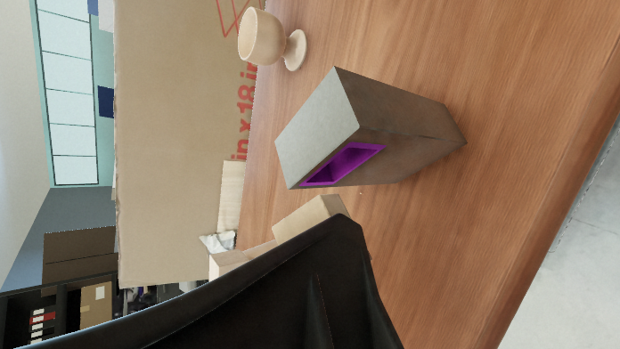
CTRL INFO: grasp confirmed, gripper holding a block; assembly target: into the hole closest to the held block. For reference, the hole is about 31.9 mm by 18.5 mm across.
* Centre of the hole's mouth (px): (340, 167)
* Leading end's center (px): (304, 210)
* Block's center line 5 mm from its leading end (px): (309, 221)
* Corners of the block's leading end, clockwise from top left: (270, 227), (318, 193), (338, 192), (293, 222)
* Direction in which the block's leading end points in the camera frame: [-0.42, -0.85, 0.32]
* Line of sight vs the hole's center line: 70°
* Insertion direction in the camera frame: [-0.29, -0.89, 0.35]
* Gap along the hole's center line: 15.0 mm
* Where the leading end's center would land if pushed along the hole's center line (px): (295, 178)
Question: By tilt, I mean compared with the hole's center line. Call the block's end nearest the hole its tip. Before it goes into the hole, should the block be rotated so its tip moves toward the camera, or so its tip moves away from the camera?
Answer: It should be rotated so its tip moves away from the camera.
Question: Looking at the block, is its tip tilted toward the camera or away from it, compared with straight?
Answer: toward
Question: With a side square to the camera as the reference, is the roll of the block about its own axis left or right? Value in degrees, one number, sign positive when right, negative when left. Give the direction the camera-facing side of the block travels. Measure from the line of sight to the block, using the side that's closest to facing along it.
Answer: -36
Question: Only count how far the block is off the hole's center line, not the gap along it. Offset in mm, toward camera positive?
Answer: 4.5 mm
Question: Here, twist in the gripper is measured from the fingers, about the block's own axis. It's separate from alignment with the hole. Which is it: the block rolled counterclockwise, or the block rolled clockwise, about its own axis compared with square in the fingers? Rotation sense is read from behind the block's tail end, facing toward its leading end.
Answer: Clockwise
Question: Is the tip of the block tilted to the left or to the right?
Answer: The tip is tilted to the left.
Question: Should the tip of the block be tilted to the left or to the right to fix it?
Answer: The tip should be tilted to the right.
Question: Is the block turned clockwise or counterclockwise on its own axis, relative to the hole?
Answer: Clockwise
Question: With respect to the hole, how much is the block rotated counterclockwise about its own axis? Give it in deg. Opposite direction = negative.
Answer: -16
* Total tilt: 8°
